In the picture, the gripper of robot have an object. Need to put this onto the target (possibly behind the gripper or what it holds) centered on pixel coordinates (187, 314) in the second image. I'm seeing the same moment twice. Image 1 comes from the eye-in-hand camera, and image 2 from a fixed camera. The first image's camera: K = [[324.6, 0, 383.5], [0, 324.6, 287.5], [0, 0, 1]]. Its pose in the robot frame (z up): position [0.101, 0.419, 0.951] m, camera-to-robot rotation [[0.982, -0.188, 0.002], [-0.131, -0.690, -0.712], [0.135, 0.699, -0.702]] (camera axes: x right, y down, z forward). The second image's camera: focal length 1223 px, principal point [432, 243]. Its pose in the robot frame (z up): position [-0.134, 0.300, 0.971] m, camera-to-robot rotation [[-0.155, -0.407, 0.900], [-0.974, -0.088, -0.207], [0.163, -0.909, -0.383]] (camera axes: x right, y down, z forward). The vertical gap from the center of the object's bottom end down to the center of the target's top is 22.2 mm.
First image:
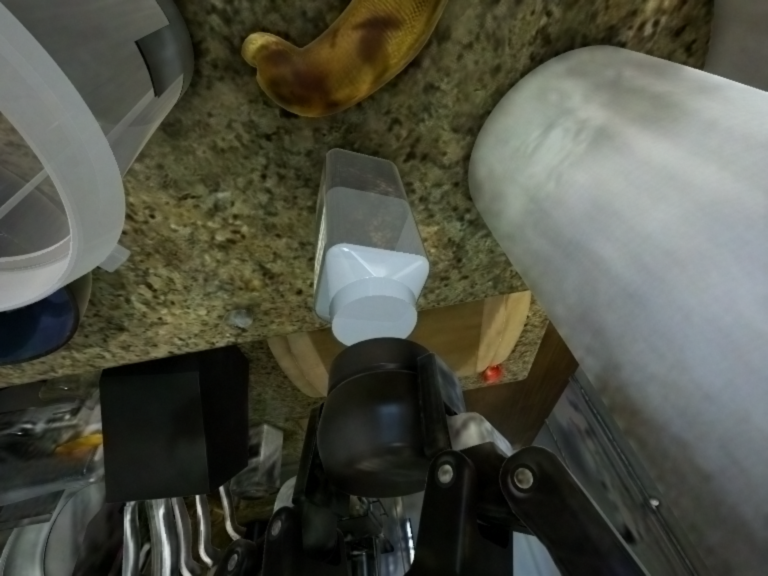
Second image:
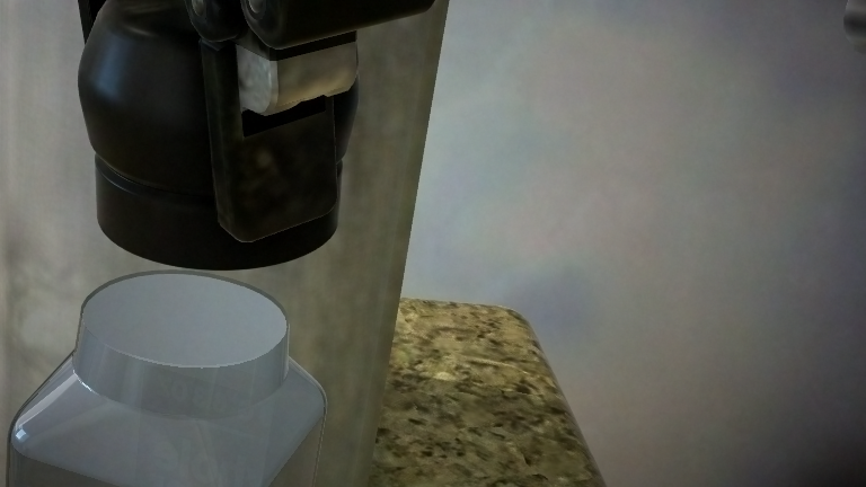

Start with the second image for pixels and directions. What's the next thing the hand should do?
Swing the object's back end 4° to the right and 3° away from the viewer, pivoting on its leading end. Shift the object 4 mm to the left and 1 mm toward the viewer. Then push it straight on.
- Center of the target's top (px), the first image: [375, 326]
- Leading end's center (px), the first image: [383, 371]
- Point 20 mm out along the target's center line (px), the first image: [380, 361]
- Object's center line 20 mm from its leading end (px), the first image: [387, 414]
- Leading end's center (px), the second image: [220, 216]
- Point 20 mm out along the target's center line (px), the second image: [196, 225]
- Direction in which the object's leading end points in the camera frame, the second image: [-0.10, 0.89, 0.44]
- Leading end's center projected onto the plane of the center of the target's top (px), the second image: [209, 314]
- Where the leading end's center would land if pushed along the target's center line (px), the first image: [377, 331]
